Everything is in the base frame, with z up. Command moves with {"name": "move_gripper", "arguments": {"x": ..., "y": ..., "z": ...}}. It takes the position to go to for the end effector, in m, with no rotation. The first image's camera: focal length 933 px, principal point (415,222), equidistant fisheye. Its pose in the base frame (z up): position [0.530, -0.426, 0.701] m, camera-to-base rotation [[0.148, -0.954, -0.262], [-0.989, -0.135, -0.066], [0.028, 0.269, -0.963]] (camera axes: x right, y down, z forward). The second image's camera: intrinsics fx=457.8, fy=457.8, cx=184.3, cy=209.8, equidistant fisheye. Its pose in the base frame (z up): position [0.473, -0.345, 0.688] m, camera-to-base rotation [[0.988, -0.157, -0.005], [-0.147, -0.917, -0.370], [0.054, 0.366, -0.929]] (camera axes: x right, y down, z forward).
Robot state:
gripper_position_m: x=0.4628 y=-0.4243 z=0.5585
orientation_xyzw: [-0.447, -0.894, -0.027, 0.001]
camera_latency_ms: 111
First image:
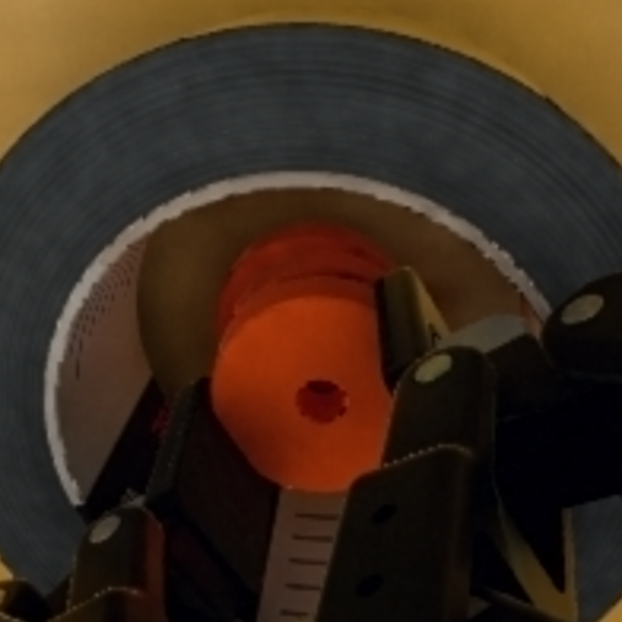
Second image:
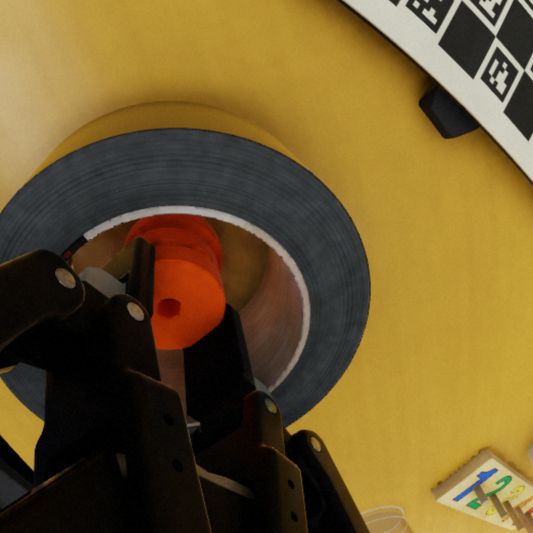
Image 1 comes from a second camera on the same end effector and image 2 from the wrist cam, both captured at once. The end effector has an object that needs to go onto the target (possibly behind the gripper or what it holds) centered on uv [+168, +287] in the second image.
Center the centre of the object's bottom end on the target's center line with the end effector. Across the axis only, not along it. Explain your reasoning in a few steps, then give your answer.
Now at x=0.4628 y=-0.4243 z=0.5585
Move by x=-0.0001 y=0.0000 z=0.0000
x: 0.4628 - 0.0001 = 0.4627
y: -0.4243 + 0.0000 = -0.4243
z: 0.5585 + 0.0000 = 0.5585
Final answer: {"name": "move_gripper", "arguments": {"x": 0.4627, "y": -0.4243, "z": 0.5585}}
